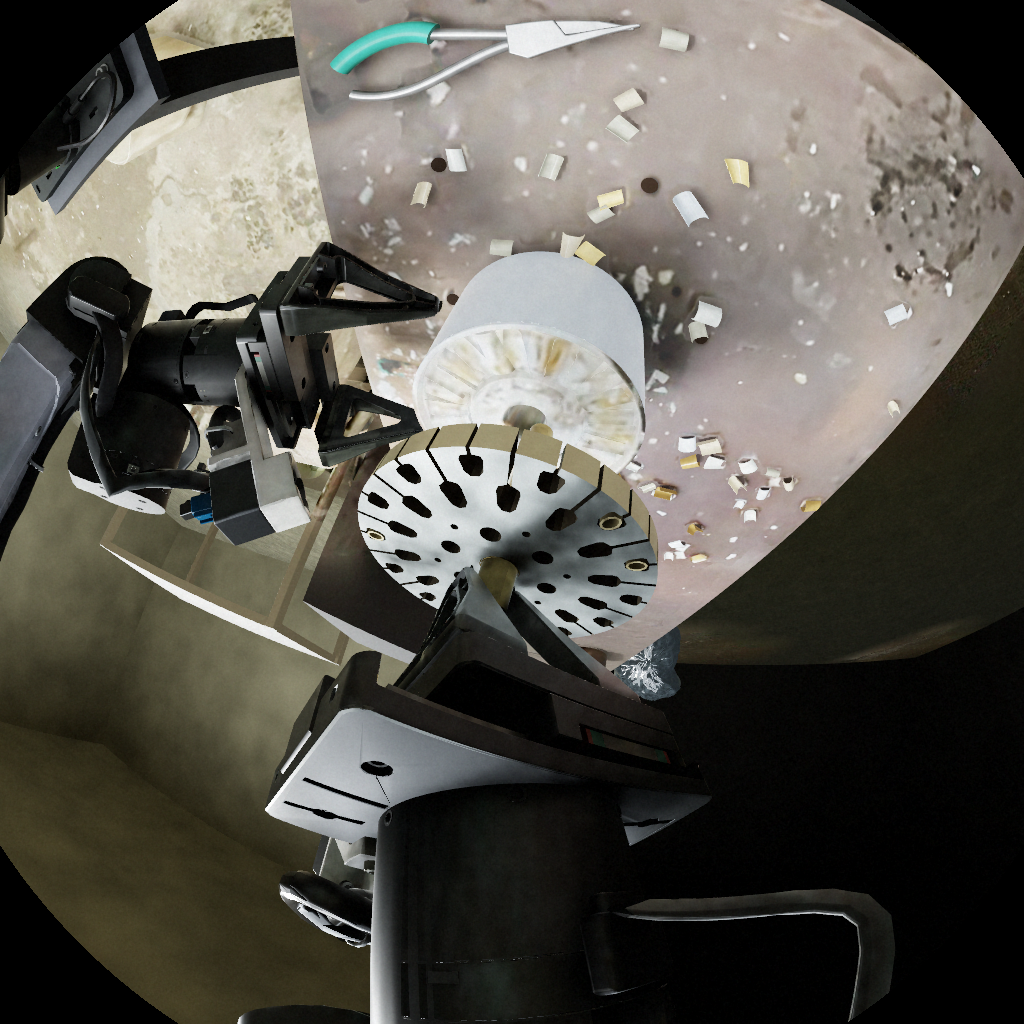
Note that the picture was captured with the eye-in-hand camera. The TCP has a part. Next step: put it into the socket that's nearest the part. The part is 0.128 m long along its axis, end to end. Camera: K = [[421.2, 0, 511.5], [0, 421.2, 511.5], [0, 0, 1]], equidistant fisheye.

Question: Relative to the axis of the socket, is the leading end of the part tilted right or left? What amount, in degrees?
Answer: 3 degrees right
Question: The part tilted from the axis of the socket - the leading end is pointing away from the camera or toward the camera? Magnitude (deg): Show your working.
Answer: Leading end at (541,432)
50 mm back along its center line: (521,497)
If it were straight, that would be at (524,509)
The difference has a component of 9.4 px toward the camera
At about 1.11 px/mm, that's 9.4 / 1.11 = 8.5 mm
Its tail end leans asin(8.5 / 50) = 10° that way, so its leading end points away from the camera
So: 10 degrees away
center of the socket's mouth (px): (525,421)
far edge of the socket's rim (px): (522,435)
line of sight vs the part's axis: 39 degrees
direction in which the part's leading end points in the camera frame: [0.24, -0.73, 0.64]
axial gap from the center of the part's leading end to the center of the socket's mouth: 6.9 mm
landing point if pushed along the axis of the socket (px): (543,423)
